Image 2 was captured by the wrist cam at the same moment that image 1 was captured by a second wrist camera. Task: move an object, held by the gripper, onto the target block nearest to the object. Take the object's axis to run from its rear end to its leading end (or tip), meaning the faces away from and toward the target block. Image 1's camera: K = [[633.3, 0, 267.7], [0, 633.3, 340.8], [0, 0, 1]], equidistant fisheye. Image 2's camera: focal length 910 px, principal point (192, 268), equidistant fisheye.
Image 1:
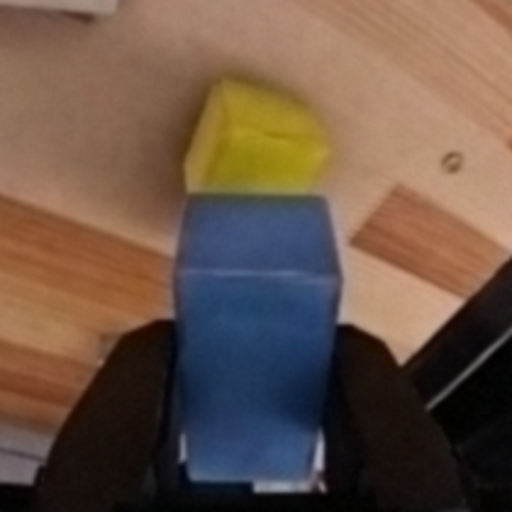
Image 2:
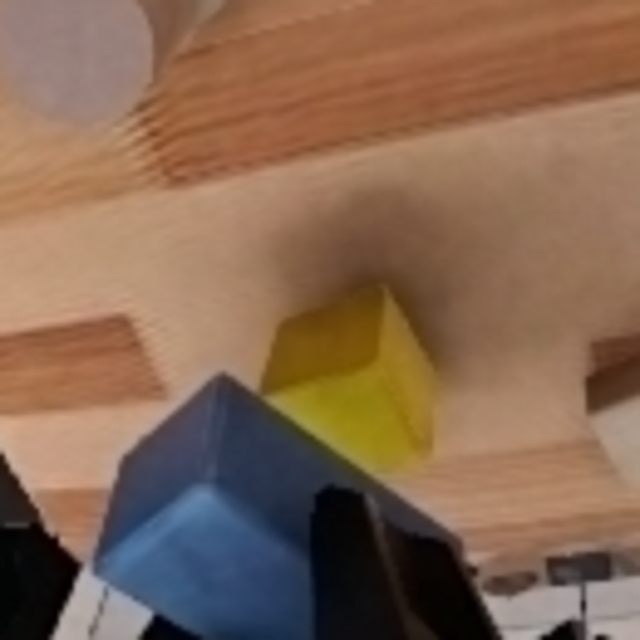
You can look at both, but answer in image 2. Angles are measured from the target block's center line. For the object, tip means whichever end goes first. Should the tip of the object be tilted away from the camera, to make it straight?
No
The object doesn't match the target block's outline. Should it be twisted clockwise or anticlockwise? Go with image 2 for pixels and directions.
clockwise
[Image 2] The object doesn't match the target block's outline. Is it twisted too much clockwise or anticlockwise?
anticlockwise
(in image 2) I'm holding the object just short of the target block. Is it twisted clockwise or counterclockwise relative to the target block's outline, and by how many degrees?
Counterclockwise, 19 degrees.
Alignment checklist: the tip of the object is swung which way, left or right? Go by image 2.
left
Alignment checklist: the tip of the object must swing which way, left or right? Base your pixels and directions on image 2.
right
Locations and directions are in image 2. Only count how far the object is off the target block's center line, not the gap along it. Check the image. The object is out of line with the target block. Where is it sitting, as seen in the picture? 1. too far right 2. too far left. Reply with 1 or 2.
2
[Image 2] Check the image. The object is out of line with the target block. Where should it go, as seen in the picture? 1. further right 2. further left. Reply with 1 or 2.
1
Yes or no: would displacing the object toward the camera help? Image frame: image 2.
No
